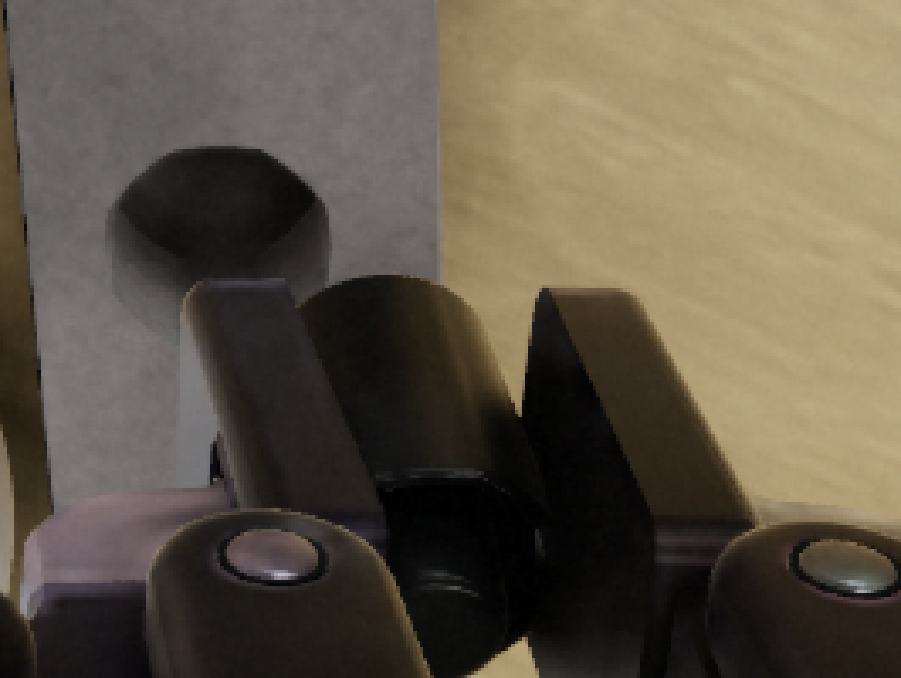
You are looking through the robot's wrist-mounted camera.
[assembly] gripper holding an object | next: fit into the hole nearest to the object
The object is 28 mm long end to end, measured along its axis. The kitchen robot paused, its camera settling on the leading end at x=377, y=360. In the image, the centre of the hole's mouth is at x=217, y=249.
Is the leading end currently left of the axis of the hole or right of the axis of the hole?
Right

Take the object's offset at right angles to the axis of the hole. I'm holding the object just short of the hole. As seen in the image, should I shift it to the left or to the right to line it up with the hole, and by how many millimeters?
To the left, 11.2 mm

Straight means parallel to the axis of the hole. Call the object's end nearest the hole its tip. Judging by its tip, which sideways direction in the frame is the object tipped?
Left

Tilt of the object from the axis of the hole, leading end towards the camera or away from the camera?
Towards

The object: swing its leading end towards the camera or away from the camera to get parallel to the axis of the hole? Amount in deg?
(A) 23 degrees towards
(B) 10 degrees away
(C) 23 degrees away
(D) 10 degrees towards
B

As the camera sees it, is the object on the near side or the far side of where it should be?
the near side

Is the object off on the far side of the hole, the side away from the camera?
No
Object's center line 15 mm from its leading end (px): x=404, y=499
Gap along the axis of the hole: 2.47 cm
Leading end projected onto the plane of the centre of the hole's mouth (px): x=356, y=213
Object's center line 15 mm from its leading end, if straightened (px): x=392, y=467
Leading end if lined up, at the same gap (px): x=221, y=398
